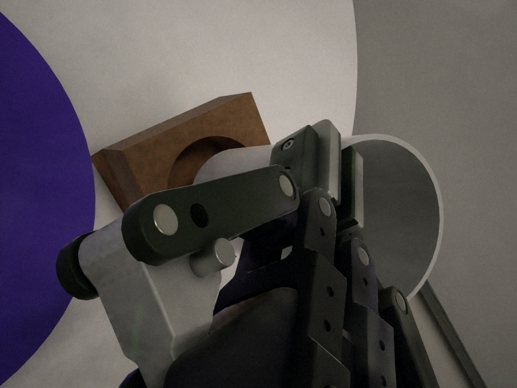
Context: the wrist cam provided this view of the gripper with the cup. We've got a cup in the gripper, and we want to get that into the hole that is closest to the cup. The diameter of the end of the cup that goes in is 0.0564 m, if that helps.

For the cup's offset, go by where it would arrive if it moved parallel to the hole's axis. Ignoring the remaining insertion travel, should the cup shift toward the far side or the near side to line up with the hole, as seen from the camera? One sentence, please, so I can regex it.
It should shift toward the near side.

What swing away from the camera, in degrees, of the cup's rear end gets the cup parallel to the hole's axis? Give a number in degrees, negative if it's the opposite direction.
0

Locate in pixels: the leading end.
(237, 197)

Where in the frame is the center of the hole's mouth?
(216, 187)

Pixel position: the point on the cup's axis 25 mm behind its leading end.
(258, 202)

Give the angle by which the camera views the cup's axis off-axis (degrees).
26

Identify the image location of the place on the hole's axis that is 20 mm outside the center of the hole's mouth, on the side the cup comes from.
(232, 191)

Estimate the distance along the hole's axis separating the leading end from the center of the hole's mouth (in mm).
20

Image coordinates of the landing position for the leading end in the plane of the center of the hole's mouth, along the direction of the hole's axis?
(221, 194)

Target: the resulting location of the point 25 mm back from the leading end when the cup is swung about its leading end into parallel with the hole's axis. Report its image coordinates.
(258, 202)

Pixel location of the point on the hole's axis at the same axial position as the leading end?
(232, 191)

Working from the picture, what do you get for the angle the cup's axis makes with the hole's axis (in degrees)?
0
